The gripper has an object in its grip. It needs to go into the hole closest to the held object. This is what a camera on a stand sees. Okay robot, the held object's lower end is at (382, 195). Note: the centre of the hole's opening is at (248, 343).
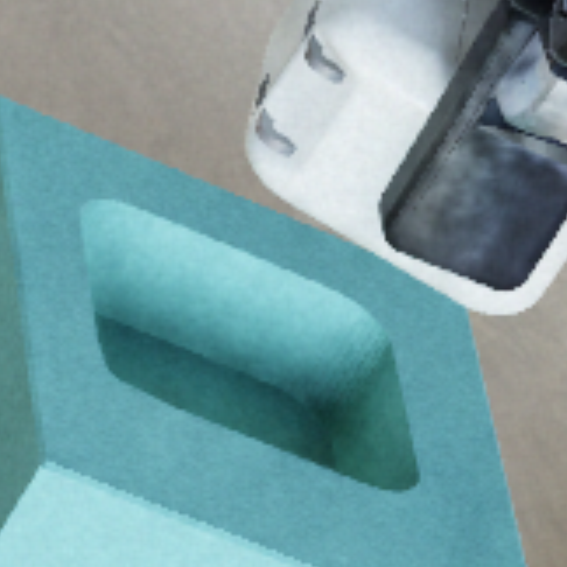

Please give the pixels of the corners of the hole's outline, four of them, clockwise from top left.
(74, 181), (384, 310), (426, 508), (103, 378)
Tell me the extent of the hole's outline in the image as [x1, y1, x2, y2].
[74, 181, 426, 508]
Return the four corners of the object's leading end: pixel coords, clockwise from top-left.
(270, 57), (519, 205), (498, 336), (238, 183)
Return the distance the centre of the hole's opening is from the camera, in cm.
92.4 cm
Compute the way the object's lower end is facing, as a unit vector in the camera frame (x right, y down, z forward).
[-0.54, 0.73, 0.42]
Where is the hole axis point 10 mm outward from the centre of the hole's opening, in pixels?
(284, 286)
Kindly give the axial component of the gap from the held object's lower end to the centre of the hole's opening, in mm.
26.7 mm
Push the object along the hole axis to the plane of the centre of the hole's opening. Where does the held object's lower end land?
(287, 346)
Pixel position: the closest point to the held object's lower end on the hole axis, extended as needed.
(343, 191)
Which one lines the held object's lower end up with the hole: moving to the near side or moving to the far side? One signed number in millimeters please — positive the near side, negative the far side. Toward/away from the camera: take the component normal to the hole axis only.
5.6
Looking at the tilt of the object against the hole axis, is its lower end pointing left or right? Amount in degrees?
left, 2°
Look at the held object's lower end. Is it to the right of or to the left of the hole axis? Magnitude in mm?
right, 4.7 mm
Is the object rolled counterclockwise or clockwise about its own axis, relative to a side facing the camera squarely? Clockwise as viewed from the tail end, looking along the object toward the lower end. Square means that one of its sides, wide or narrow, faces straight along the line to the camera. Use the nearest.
counterclockwise
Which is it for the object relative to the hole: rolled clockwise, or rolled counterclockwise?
clockwise
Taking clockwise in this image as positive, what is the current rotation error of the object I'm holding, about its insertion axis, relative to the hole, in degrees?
+13°
